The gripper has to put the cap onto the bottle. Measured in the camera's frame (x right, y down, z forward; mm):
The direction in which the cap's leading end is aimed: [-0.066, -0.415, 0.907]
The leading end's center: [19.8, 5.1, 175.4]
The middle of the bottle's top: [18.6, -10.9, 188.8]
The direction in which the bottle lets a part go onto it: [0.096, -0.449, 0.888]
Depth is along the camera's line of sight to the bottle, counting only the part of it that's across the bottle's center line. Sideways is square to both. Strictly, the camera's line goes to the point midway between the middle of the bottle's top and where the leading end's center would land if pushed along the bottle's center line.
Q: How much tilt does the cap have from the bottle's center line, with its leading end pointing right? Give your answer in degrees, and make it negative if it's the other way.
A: -9

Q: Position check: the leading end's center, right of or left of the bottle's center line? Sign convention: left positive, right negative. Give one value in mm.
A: -2.6

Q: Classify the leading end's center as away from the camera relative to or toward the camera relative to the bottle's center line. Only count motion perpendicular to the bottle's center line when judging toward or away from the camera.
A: Away

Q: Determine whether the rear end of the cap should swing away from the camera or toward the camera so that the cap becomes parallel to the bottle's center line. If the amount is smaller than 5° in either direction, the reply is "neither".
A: neither
